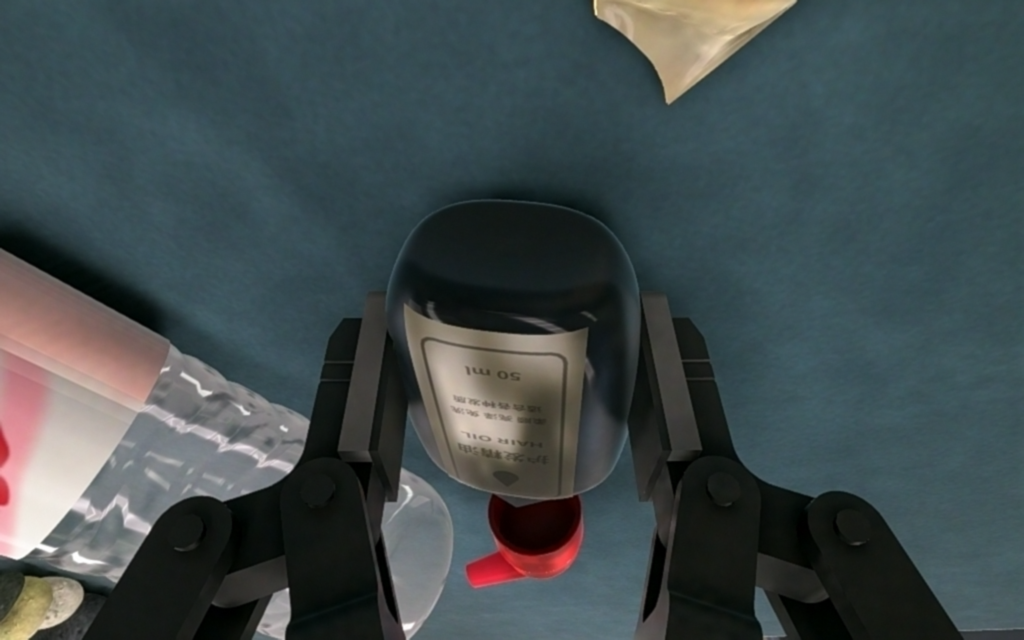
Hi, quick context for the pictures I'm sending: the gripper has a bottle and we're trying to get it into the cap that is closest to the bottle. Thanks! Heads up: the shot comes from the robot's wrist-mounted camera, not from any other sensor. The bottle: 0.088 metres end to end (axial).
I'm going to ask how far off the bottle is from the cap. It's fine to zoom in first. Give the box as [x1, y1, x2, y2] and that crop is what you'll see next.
[350, 110, 830, 590]
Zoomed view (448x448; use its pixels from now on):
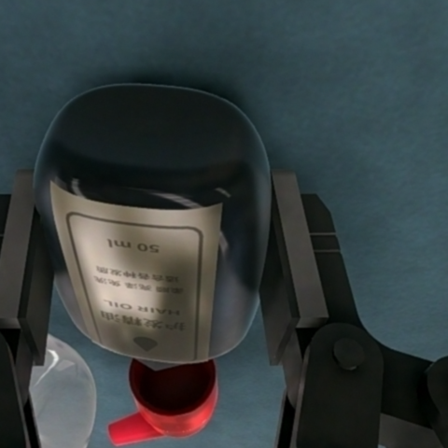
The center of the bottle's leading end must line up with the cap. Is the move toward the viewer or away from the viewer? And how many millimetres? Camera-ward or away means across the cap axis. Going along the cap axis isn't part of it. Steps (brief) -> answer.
Leading end at [162, 329], cap at [171, 372]
Gap along the axis ≈ 34.6 mm
Pushed straight in, it lands at [172, 376]
Its miss has a component of 4.3 px toward the viewer
Scale that way ≈ 2.69 px/mm
Offset = 4.3 / 2.69 = 1.6 mm
Answer: 1.6 mm away
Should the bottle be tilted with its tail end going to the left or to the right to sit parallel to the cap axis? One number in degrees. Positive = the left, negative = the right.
4
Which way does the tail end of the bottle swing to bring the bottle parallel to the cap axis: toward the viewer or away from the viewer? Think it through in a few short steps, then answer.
If it were straight, the bottle would be seen about 29° from end-on
It's seen about 24° from end-on
Its tail end leans 29 - 24 = 5° toward the viewer, so its leading end points away from the viewer
Answer: Away
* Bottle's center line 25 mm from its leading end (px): [159, 291]
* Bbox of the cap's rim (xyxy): [133, 337, 210, 410]
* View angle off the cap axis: 24 degrees
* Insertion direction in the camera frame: [0.12, 0.66, 0.74]
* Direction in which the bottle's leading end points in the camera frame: [0.05, 0.60, 0.80]
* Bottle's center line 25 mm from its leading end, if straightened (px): [152, 286]
